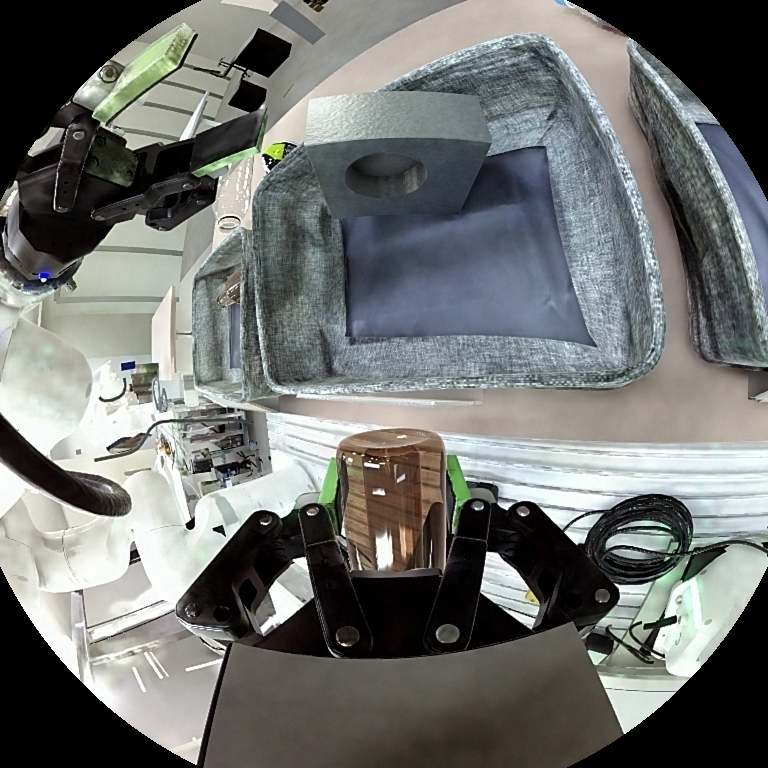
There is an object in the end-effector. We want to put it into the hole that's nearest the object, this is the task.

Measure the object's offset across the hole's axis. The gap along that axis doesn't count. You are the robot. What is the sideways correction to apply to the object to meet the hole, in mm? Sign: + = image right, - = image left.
+6.2 mm
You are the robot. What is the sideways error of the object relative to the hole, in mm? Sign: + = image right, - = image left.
-6.2 mm
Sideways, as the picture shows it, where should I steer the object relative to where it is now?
Further right
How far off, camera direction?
30.3 mm too close to the camera.
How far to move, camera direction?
30.3 mm away from the camera.
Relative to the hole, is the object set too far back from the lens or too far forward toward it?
Too far forward toward the lens, 30.3 mm.
